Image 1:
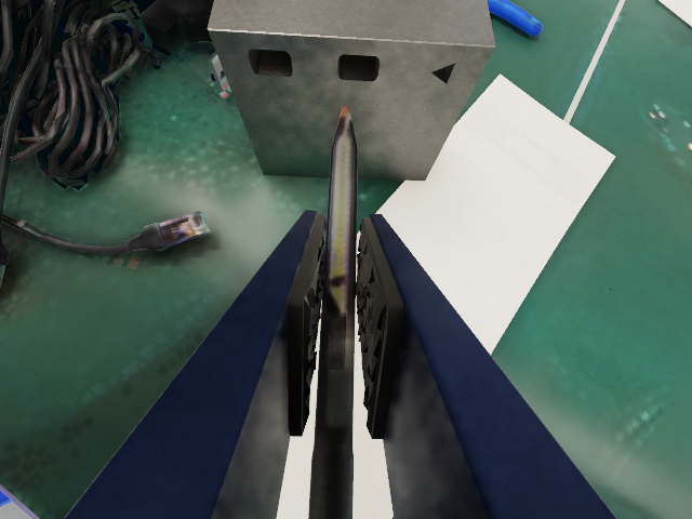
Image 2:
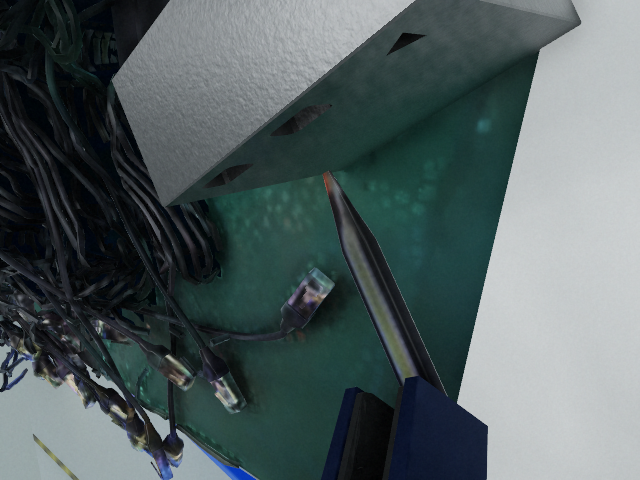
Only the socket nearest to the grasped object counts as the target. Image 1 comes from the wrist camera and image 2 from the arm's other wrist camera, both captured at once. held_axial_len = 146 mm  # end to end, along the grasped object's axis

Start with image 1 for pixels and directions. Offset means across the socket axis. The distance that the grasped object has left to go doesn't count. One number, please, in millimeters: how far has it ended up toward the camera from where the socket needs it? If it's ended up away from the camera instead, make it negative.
-6.0 mm
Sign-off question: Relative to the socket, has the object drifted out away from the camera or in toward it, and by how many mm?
Out away from the camera, 6.0 mm
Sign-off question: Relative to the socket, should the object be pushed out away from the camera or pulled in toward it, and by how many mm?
In toward the camera, 6.0 mm
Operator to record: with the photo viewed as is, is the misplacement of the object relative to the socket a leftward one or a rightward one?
Leftward
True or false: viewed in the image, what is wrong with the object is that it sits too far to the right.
False
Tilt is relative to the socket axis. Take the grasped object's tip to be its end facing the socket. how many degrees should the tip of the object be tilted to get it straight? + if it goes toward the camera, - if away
-2°
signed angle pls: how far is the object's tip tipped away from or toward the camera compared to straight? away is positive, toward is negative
-2°
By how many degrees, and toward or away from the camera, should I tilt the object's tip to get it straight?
2 degrees, away from the camera.
